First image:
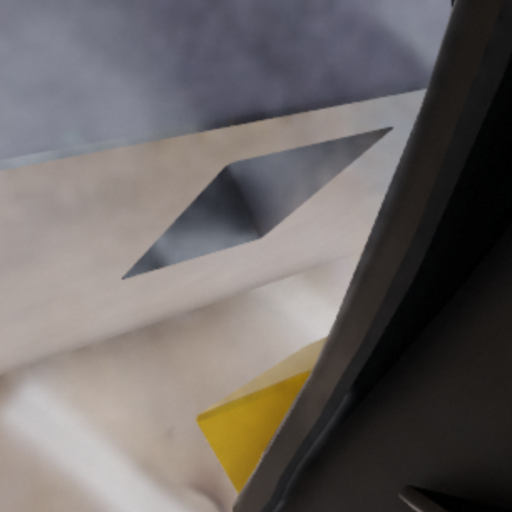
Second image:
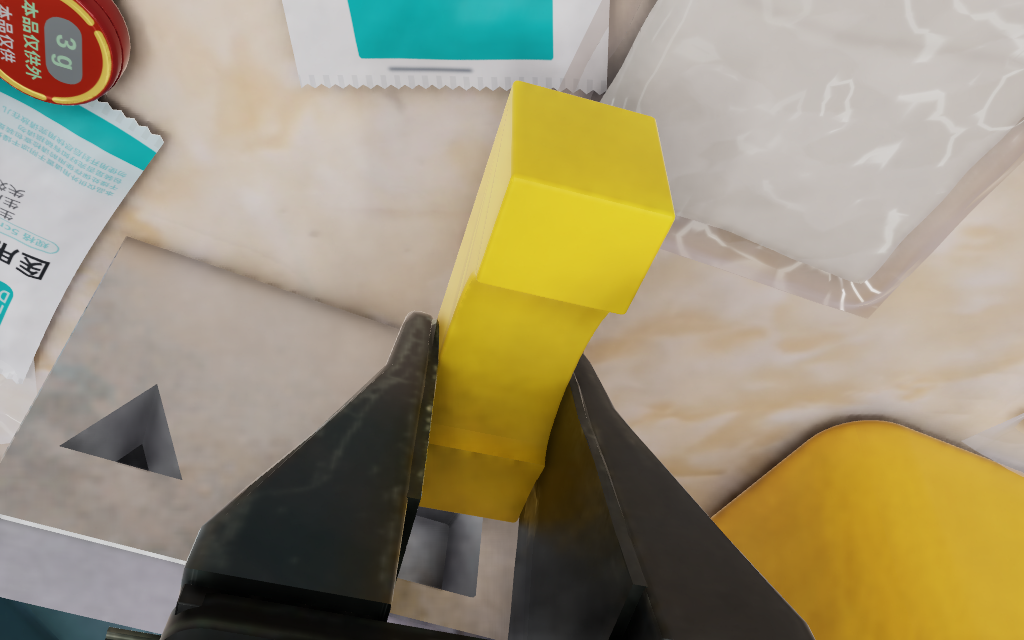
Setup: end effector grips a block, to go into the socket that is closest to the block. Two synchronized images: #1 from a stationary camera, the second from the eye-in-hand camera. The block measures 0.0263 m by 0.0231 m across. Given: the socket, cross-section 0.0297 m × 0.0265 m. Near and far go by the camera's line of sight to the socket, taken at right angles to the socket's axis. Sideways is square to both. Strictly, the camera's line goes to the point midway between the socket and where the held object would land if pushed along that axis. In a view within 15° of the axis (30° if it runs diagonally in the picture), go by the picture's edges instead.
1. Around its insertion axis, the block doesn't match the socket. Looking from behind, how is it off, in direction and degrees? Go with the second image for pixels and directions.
Counter-clockwise by 2°
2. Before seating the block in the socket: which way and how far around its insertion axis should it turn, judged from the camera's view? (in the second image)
clockwise 2°
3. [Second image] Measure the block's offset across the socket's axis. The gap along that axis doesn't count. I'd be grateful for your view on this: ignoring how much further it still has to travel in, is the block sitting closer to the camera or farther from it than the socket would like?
farther
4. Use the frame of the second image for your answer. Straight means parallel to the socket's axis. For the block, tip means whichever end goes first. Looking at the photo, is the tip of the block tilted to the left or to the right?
To the right.
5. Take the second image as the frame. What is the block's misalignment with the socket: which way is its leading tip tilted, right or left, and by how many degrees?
Right, 8 degrees
